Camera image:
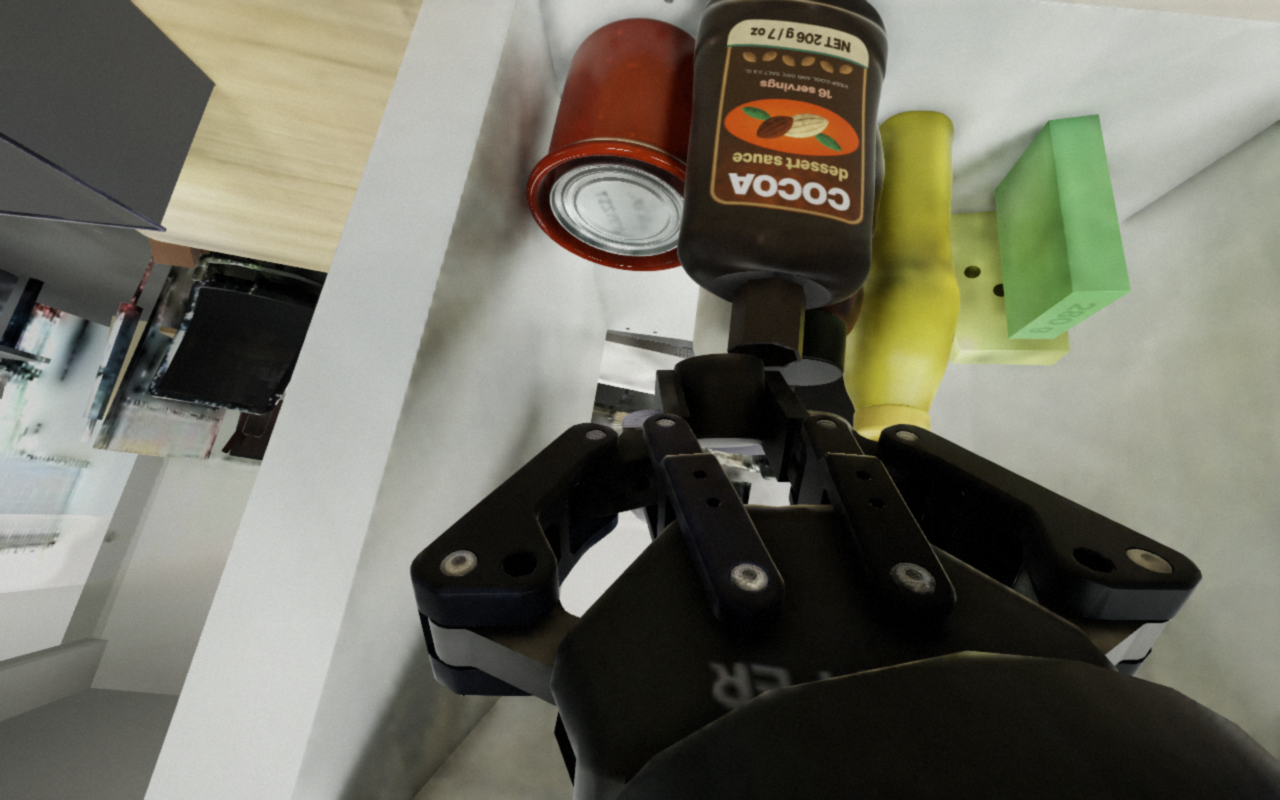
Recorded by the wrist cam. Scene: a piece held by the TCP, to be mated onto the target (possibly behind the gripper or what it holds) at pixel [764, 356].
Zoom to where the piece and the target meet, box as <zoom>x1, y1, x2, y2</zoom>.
<zoom>620, 260, 890, 530</zoom>
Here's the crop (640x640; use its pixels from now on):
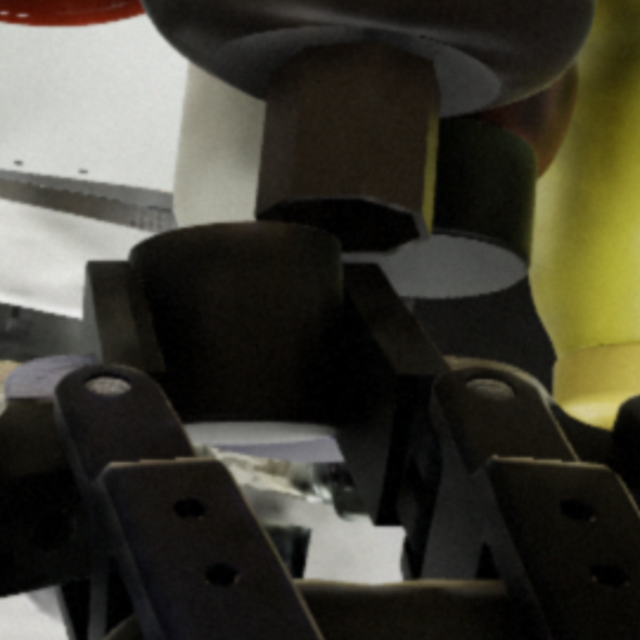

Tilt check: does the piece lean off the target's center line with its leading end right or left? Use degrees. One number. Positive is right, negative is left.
-7.3

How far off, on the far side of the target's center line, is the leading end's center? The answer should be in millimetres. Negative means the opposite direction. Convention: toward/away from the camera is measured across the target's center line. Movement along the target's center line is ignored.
-2.5

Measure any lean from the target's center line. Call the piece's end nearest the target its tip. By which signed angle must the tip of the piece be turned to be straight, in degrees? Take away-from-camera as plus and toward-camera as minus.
+4.6°

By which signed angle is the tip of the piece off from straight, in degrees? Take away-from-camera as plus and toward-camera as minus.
-4.6°
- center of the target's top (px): [341, 227]
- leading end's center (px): [232, 250]
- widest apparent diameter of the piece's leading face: 213 px
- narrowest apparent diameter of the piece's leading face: 56 px
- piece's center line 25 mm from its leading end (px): [237, 424]
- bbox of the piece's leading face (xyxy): [128, 219, 341, 276]
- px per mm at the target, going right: 7.1
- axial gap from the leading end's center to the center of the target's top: 5.8 mm
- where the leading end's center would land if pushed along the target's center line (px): [237, 213]
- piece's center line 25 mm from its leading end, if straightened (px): [213, 420]
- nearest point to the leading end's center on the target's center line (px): [338, 265]
